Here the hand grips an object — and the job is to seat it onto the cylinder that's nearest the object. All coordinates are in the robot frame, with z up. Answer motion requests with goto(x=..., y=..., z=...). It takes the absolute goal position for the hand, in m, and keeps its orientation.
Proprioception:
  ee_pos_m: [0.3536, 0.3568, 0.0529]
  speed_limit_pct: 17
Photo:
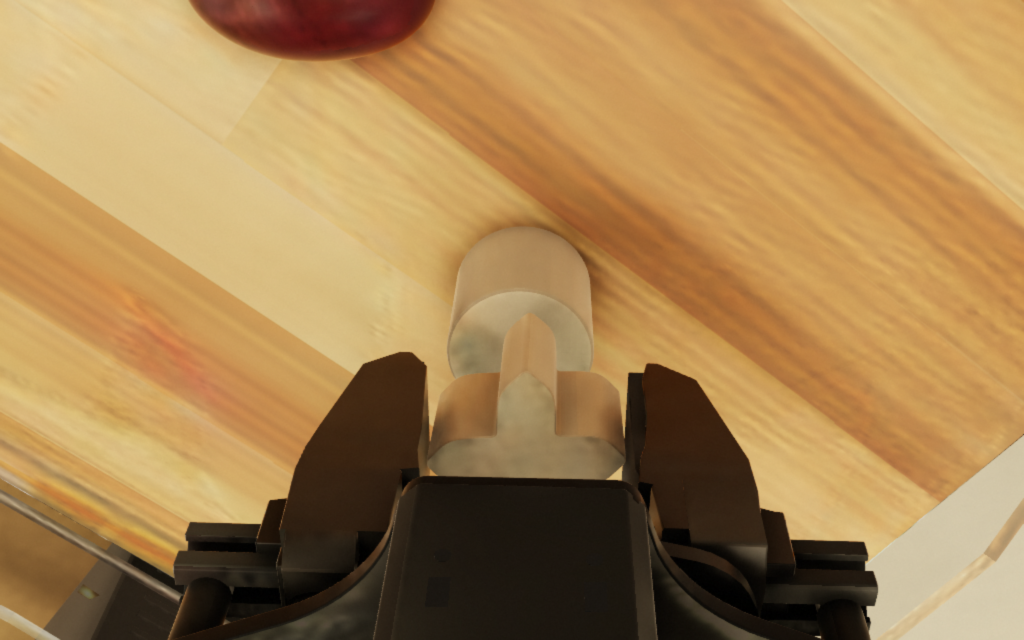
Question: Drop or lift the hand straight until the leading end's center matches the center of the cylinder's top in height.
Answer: goto(x=0.3536, y=0.3568, z=0.0393)
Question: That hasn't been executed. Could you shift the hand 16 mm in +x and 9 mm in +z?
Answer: goto(x=0.3696, y=0.3568, z=0.0619)
